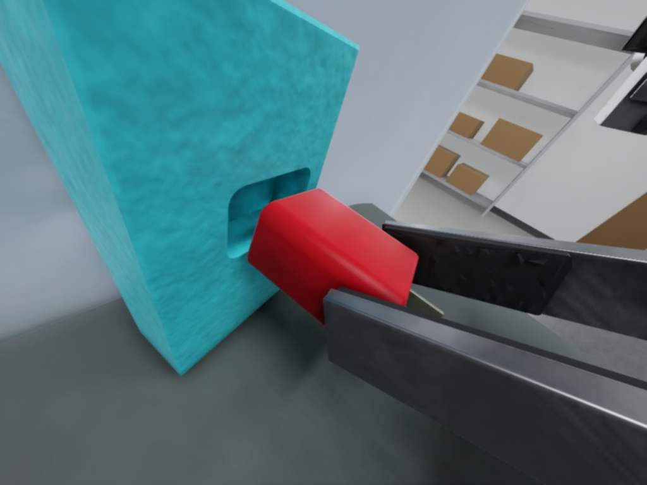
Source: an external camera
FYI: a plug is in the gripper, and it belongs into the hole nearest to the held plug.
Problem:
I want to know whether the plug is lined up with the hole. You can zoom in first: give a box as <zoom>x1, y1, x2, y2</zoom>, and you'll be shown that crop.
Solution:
<zoom>210, 100, 490, 380</zoom>
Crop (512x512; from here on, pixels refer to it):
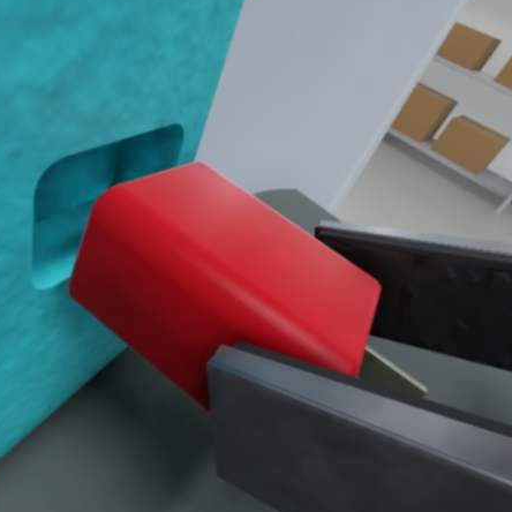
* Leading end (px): (138,221)
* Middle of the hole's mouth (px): (115,203)
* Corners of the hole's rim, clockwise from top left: (34,165), (189,119), (159,223), (31,299)
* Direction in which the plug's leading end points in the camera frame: [-0.79, -0.59, 0.20]
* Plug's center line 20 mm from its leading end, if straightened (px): (217,275)
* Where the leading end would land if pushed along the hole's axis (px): (123,210)
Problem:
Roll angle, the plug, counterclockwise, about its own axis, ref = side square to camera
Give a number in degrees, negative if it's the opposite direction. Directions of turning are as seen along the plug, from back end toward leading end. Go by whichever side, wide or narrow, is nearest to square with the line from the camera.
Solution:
+36
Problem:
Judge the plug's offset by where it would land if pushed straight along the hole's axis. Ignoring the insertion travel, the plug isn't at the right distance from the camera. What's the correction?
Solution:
Bring it closer to the camera.
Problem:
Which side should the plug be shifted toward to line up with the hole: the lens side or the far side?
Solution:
the lens side
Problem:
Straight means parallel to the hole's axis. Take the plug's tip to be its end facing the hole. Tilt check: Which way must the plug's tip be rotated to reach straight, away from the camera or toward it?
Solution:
The tip must be rotated 3° away from the camera.
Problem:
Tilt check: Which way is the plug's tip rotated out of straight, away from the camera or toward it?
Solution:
The tip is rotated 3° toward the camera.
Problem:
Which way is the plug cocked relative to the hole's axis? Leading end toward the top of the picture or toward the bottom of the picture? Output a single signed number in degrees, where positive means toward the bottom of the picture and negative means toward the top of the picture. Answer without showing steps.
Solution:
-2
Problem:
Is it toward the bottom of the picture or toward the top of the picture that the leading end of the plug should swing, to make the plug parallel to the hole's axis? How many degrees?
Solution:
Down, 2°
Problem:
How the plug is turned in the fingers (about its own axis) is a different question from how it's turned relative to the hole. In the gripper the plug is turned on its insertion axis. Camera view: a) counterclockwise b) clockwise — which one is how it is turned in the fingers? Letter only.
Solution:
b
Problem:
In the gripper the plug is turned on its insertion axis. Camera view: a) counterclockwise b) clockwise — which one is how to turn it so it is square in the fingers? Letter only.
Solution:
a
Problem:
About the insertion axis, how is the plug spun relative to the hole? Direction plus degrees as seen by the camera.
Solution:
CW 7°
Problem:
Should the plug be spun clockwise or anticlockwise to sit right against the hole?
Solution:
anticlockwise
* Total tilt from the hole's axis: 4°
